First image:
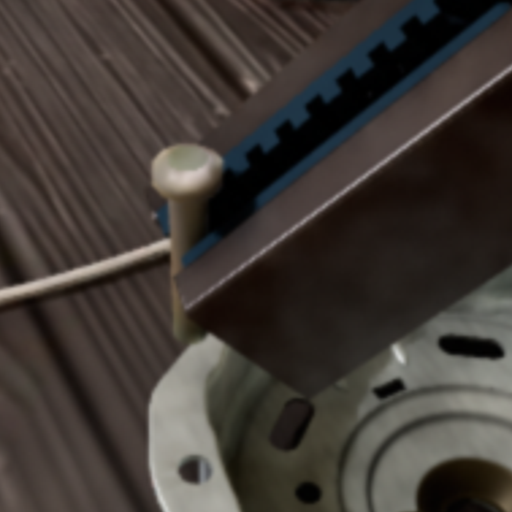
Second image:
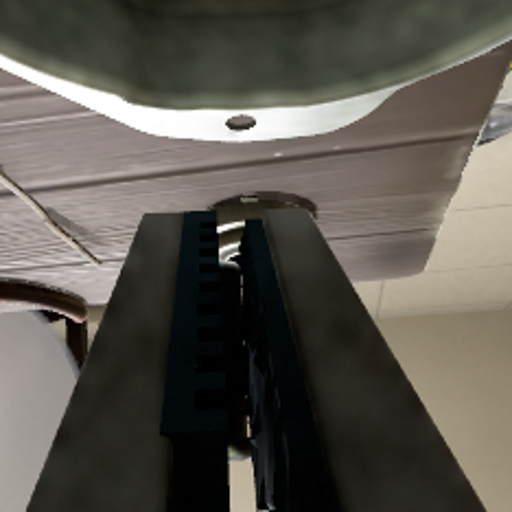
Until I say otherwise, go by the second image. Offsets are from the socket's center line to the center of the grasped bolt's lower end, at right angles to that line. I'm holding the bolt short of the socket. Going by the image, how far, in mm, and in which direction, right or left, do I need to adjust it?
3.1 mm, right
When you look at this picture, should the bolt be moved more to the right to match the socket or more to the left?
right
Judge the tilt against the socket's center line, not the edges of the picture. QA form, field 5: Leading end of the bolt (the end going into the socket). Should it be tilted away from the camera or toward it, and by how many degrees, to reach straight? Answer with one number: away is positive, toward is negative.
3.3°
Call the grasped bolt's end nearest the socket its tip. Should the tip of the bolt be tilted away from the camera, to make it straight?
Yes
